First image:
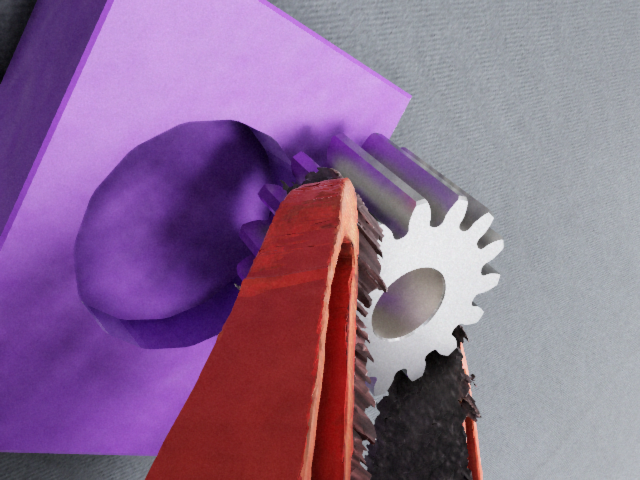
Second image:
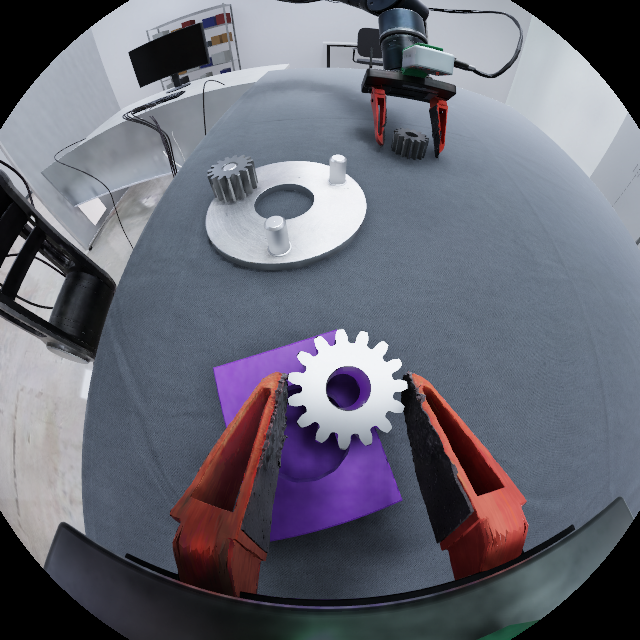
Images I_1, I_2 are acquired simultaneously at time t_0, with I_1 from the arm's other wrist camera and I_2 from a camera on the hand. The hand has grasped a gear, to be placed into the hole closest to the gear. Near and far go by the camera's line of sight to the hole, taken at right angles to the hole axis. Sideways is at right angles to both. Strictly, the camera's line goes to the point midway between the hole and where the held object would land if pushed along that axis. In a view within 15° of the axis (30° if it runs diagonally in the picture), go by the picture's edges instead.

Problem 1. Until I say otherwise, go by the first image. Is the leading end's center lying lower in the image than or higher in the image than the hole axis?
Higher

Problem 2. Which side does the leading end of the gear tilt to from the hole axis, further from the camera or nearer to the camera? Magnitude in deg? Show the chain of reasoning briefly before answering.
If it were straight, the gear would be seen about 47° from end-on
It's seen about 46° from end-on
Its tail end leans 47 - 46 = 1° nearer to the camera, so its leading end points further from the camera
Final answer: 1° further

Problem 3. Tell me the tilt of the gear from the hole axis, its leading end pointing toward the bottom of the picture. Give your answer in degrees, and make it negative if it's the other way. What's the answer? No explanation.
-8

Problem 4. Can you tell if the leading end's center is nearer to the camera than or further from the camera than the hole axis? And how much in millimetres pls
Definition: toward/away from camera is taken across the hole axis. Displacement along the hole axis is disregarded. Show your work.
Leading end at (333, 229), hole at (199, 240)
Gap along the axis ≈ 5.9 mm
Pushed straight in, it lands at (316, 217)
Its miss has a component of 77.7 px further from the camera
Scale that way ≈ 3.88 px/mm
Offset = 77.7 / 3.88 = 20.0 mm
Final answer: 20.0 mm further
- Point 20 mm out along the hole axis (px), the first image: (257, 293)
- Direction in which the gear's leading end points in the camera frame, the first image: [-0.49, -0.52, 0.70]
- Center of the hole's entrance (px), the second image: (300, 433)
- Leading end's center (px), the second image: (342, 390)
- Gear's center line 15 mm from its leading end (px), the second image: (345, 389)
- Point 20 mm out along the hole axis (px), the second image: (295, 433)
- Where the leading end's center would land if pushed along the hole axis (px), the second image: (341, 392)

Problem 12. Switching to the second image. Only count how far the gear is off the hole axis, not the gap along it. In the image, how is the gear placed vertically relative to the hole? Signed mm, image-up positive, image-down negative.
+18.7 mm

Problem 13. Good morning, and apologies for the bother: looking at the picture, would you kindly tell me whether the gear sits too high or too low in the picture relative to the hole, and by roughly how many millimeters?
Too high, by 18.7 mm
